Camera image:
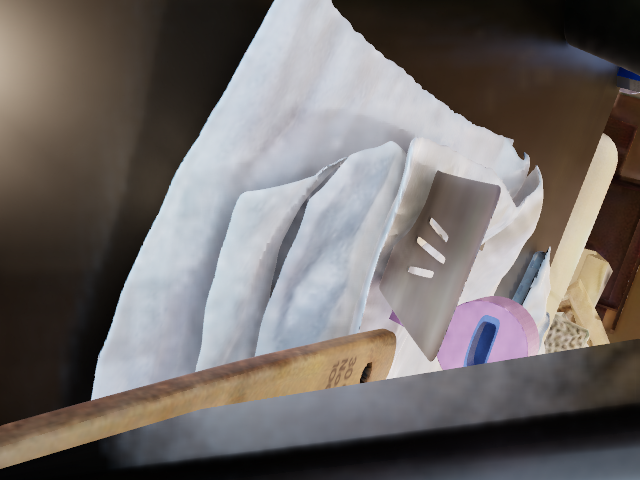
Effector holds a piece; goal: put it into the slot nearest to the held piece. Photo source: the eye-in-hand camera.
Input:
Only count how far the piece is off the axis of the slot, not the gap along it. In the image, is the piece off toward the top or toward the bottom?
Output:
Top
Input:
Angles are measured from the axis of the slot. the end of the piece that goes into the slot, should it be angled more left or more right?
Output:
left
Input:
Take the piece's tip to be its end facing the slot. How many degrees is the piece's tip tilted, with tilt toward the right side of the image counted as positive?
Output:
2°
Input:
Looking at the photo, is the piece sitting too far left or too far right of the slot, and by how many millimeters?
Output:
Too far left, 7.0 mm
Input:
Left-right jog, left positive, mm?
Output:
-7.0 mm
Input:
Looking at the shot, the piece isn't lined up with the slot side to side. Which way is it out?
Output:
Left
